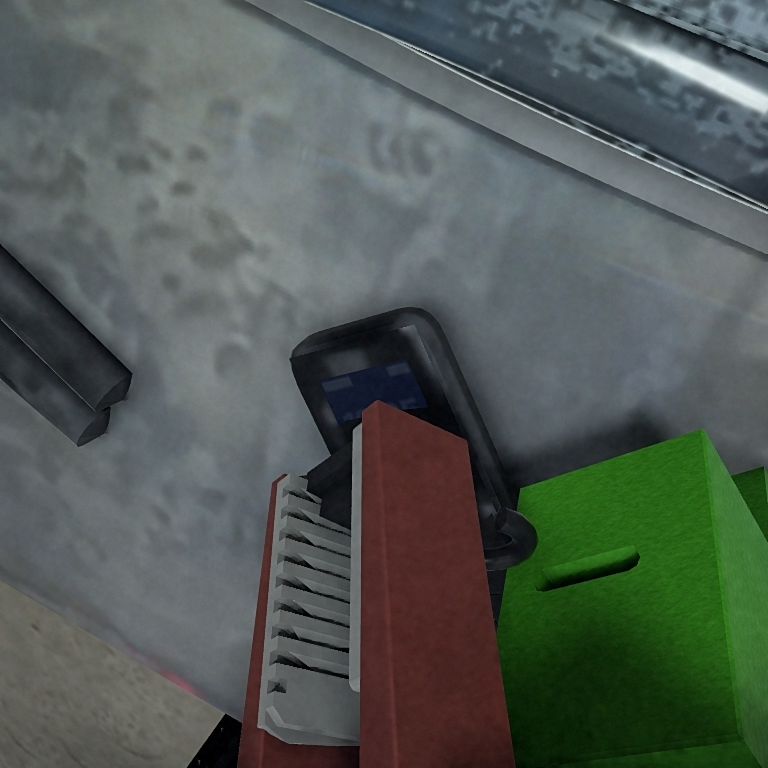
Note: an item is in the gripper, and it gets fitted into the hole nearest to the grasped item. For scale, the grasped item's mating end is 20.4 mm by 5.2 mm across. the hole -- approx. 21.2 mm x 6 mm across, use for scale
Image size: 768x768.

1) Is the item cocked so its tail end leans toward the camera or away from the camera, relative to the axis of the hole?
toward
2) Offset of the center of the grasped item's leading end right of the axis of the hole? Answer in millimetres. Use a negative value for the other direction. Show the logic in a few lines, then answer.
Leading end at (521, 558), hole at (585, 569)
Gap along the axis ≈ 7.0 mm
Pushed straight in, it lands at (539, 583)
Its miss has a component of 45.4 px left
Scale that way ≈ 5.32 px/mm
Offset = 45.4 / 5.32 = 8.5 mm
=> -8.5
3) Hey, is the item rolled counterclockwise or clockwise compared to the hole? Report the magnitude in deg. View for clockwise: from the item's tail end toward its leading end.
4 degrees clockwise
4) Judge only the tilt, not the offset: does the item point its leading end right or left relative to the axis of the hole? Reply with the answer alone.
right
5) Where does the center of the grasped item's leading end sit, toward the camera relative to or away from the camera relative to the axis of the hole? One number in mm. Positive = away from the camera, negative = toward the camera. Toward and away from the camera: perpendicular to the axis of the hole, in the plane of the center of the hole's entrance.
4.1
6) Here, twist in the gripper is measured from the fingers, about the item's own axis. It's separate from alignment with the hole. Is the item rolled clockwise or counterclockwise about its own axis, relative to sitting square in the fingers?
clockwise
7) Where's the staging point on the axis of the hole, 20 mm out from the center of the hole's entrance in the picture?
(533, 493)
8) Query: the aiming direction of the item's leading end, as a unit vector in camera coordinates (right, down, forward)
[0.79, 0.45, 0.43]
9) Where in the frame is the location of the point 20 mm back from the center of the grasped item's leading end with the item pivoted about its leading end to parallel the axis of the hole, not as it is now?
(466, 483)
